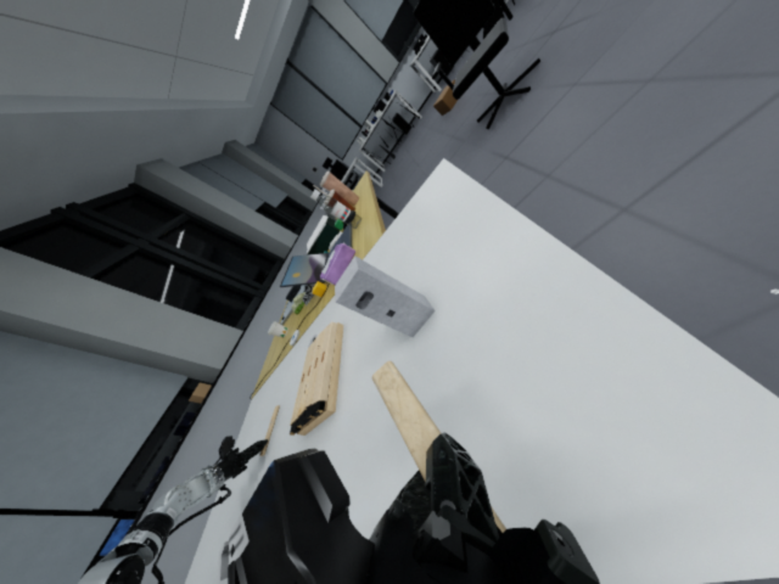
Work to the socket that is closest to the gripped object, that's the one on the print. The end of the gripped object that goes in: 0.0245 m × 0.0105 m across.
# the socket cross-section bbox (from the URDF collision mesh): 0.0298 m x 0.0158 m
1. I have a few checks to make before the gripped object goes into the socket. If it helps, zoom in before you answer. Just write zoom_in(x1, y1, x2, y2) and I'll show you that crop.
zoom_in(260, 230, 540, 510)
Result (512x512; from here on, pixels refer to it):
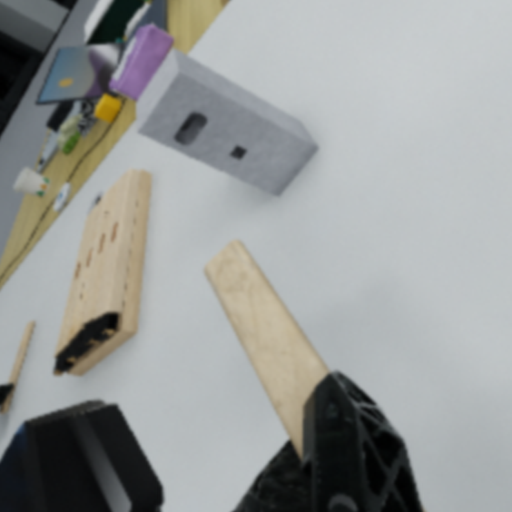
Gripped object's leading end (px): [223, 256]

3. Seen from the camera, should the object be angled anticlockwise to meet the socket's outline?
Yes

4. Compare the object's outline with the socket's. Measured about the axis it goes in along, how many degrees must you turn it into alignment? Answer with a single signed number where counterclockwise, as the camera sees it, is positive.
+20 degrees
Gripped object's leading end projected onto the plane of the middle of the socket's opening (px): [190, 129]
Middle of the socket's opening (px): [190, 129]

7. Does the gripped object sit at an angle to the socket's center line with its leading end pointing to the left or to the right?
Left

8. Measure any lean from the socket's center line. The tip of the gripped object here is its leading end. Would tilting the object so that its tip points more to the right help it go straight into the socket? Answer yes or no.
yes
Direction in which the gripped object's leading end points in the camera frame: [-0.41, -0.38, 0.83]

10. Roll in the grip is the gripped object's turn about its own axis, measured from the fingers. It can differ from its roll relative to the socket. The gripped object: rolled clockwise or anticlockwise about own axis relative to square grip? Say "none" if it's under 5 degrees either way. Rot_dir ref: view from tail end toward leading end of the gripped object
Clockwise

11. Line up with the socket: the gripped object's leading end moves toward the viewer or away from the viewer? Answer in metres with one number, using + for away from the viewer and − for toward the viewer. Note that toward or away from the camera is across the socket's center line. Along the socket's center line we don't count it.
-0.0003

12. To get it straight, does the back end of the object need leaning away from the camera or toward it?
Away from the camera

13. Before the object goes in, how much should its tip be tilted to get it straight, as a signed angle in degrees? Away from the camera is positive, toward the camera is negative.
-2°
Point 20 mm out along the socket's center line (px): [194, 143]
